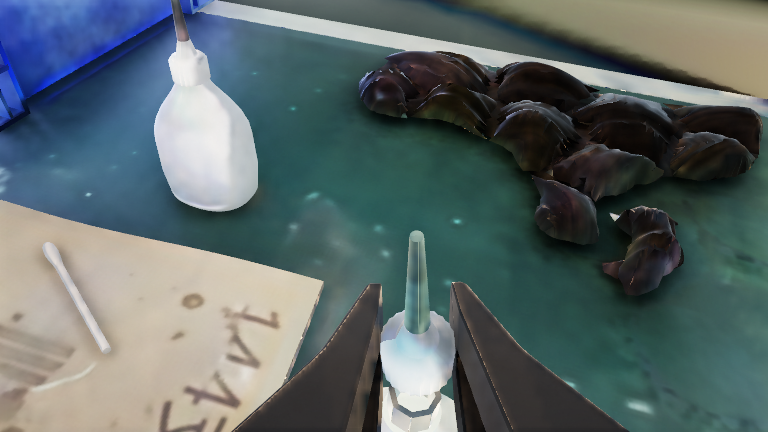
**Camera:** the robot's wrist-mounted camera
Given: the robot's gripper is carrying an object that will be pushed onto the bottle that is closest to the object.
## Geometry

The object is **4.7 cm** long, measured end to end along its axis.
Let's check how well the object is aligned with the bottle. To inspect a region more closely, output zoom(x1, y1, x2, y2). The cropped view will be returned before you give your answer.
zoom(280, 122, 590, 432)
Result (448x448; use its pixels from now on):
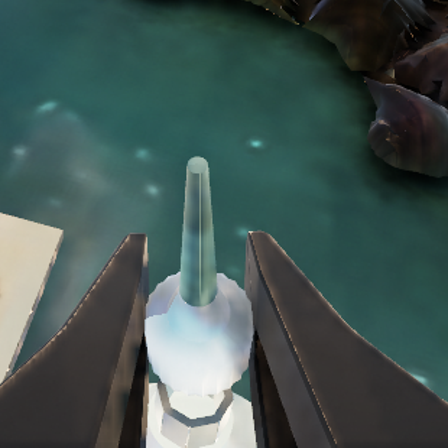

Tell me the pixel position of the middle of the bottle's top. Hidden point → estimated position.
(194, 391)

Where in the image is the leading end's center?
(198, 345)

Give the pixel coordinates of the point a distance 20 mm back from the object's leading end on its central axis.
(198, 283)

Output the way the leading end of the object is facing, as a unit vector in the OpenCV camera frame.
[0.05, 0.62, 0.78]

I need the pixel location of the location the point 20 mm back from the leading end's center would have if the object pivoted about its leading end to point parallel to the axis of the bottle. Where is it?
(212, 265)

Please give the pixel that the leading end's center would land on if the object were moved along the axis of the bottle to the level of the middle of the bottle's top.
(193, 377)

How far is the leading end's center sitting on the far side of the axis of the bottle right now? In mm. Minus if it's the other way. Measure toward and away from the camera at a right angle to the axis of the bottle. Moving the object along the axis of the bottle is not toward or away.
2.4

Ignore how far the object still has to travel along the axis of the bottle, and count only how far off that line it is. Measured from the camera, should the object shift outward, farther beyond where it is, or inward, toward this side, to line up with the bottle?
Inward

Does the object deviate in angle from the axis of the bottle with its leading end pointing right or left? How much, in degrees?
4° right

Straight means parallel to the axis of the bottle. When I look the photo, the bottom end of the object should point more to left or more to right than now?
left

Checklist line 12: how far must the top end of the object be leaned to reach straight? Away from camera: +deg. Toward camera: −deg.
9°

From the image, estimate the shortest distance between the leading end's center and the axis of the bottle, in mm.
2.5
